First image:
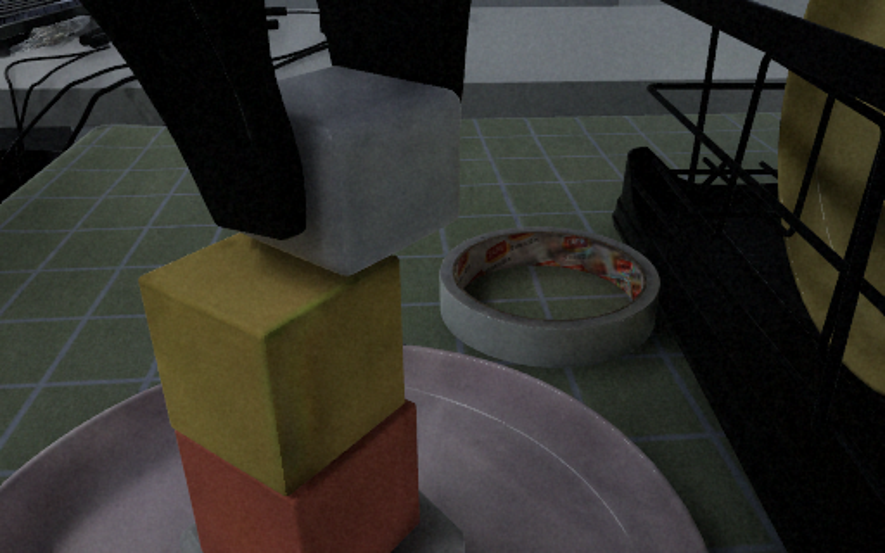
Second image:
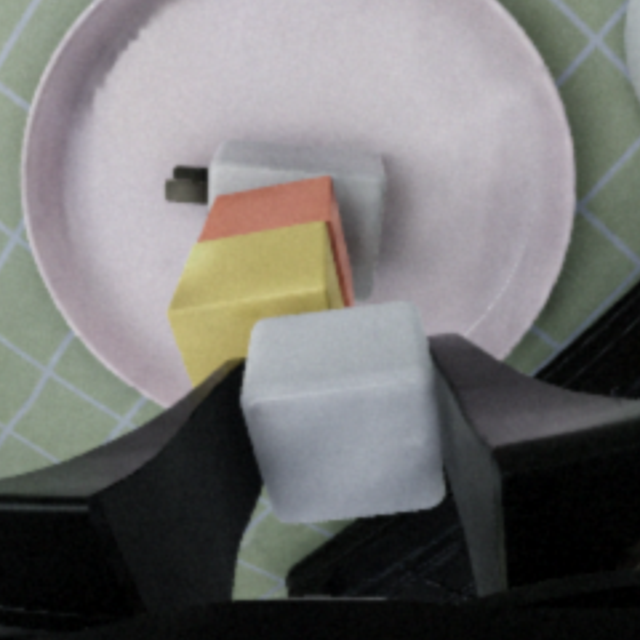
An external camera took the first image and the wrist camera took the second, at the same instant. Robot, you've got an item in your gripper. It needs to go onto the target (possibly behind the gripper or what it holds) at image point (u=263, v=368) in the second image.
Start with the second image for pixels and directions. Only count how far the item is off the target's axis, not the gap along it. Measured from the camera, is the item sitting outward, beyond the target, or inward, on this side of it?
Inward
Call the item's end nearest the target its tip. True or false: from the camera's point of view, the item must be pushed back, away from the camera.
True
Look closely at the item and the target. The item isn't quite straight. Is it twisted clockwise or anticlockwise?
clockwise
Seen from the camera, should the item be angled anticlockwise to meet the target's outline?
Yes
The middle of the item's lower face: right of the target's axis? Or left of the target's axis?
right
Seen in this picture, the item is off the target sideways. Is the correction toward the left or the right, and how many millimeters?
Toward the left, 17.2 mm
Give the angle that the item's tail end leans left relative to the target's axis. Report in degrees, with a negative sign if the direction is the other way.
0
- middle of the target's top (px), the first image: (271, 265)
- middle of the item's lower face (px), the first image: (345, 227)
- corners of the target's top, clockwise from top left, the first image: (133, 276), (275, 214), (402, 255), (264, 335)
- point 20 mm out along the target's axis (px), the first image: (257, 161)
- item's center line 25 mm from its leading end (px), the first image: (336, 101)
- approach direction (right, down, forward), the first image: [0.01, 0.88, 0.47]
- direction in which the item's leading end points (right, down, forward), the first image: [0.00, 0.88, 0.48]
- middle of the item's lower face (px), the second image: (345, 373)
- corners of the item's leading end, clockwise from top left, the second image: (253, 315), (415, 294), (427, 422), (283, 439)
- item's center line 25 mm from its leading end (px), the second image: (348, 455)
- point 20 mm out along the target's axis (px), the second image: (255, 429)
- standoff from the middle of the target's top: 2.1 mm
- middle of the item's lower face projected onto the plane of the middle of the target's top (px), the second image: (345, 367)
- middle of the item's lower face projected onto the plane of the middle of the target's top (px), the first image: (346, 237)
